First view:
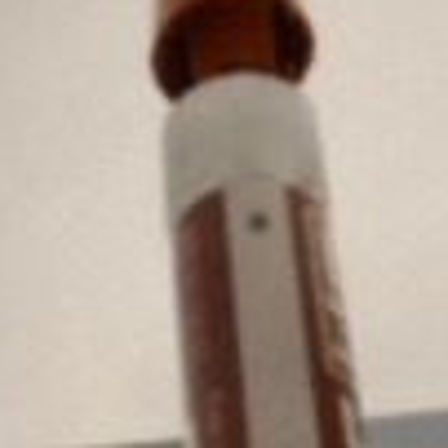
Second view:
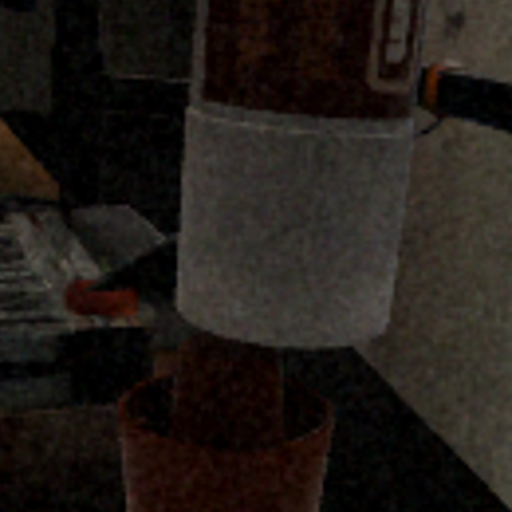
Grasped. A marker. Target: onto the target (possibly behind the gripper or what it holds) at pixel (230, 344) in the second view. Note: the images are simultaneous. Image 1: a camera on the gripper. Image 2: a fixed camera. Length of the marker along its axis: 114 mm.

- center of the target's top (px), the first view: [237, 88]
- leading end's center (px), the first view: [238, 133]
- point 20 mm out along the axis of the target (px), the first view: [255, 208]
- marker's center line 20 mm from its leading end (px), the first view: [253, 259]
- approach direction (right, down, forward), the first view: [0.00, -0.77, 0.64]
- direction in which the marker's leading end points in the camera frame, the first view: [0.02, -0.79, 0.61]
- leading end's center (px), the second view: [282, 314]
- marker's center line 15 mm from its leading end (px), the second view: [299, 132]
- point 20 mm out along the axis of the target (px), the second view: [240, 98]
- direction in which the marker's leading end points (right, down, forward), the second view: [-0.10, 0.92, 0.37]
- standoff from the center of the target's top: 3 mm
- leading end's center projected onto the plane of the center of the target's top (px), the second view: [280, 344]
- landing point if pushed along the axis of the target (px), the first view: [236, 117]
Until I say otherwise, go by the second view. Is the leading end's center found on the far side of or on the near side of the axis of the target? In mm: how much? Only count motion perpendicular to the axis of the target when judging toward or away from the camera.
1 mm to the far side
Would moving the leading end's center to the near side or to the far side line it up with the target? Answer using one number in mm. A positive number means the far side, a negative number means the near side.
-1
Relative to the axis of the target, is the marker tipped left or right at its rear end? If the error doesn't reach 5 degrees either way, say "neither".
neither
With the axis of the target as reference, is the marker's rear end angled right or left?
right
